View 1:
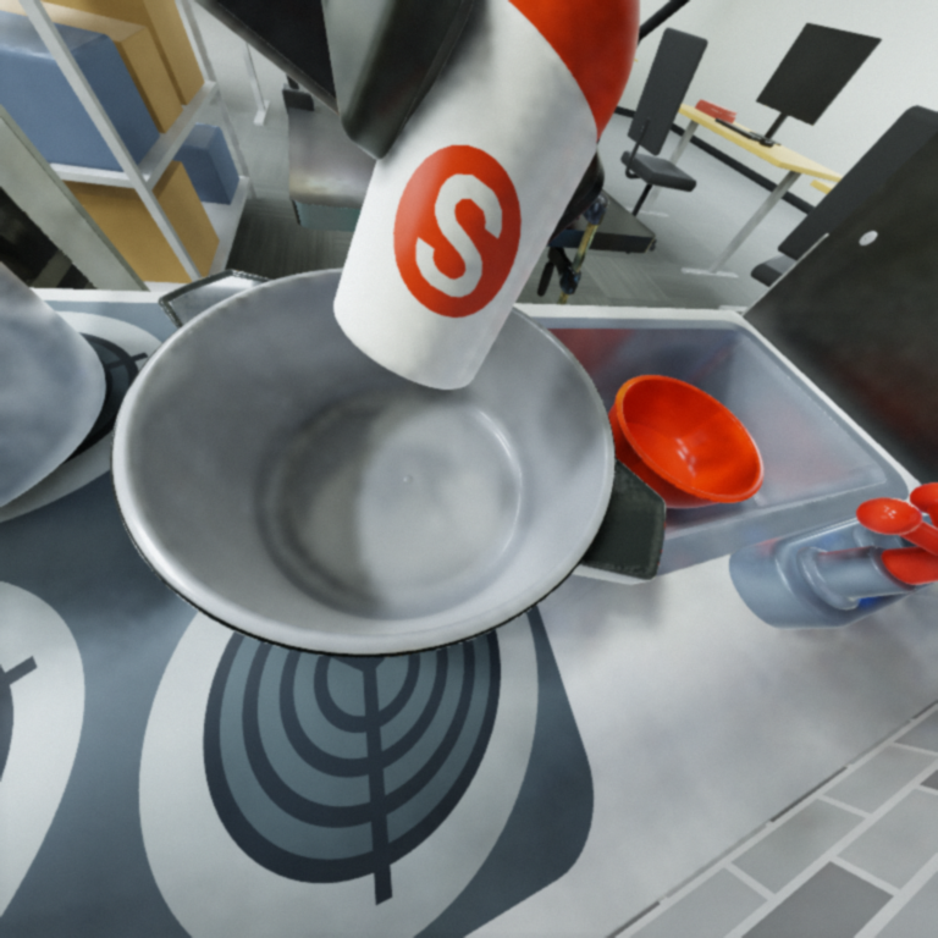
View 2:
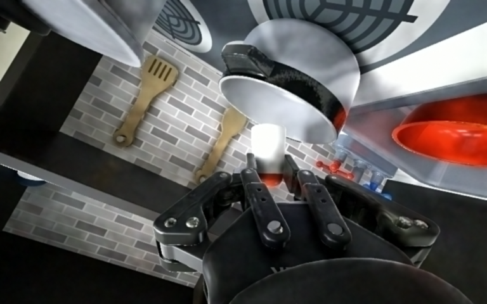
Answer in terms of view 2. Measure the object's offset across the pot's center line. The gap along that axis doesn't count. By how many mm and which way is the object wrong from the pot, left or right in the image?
1 mm right
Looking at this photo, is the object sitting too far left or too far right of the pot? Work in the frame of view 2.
It's sitting too far right.
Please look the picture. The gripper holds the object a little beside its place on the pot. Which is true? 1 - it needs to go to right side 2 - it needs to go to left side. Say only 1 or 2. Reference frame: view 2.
2
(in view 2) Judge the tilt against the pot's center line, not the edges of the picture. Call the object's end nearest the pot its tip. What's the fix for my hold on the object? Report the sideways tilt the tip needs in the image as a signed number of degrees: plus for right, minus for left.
26°
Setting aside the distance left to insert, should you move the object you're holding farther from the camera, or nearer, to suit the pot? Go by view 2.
Farther
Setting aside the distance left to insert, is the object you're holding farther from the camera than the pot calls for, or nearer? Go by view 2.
Nearer
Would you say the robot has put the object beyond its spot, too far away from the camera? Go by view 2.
No
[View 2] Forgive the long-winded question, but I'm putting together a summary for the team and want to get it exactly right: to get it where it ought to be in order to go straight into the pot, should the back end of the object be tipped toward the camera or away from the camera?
Away
